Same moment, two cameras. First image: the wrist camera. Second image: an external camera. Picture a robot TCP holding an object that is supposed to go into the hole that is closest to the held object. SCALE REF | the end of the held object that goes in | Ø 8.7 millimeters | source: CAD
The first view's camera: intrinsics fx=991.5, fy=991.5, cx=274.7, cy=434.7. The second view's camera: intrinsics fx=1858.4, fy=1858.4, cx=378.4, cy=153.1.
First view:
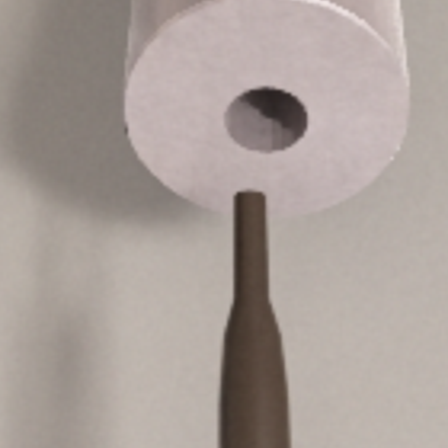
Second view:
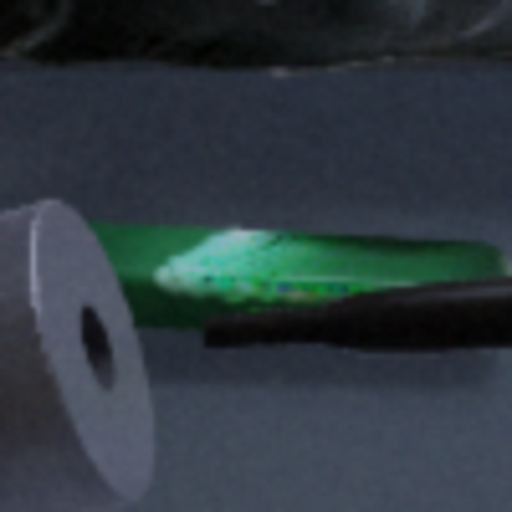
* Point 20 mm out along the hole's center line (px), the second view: (260, 302)
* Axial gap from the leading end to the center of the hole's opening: 12.8 mm
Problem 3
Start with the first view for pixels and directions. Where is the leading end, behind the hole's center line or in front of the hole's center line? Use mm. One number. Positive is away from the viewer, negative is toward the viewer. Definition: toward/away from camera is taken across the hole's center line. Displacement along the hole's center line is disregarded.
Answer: +0.4
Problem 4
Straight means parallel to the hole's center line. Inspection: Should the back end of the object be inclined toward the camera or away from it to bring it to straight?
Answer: The back end should be inclined 18° toward the camera.
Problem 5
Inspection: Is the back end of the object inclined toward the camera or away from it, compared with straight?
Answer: The back end is inclined 18° away from the camera.
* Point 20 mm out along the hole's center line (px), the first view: (266, 241)
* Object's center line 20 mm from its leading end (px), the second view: (375, 321)
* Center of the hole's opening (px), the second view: (98, 348)
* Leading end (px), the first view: (250, 197)
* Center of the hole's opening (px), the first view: (266, 121)
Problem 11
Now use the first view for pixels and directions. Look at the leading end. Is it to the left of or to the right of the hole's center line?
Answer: Left
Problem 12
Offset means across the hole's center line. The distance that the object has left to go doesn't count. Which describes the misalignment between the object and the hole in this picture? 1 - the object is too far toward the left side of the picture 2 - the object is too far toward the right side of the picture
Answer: 1
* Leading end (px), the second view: (202, 333)
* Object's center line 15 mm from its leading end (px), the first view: (252, 315)
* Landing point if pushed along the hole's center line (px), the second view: (99, 362)
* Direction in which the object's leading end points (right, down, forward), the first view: [-0.02, -0.98, 0.21]
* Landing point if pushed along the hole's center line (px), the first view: (250, 123)
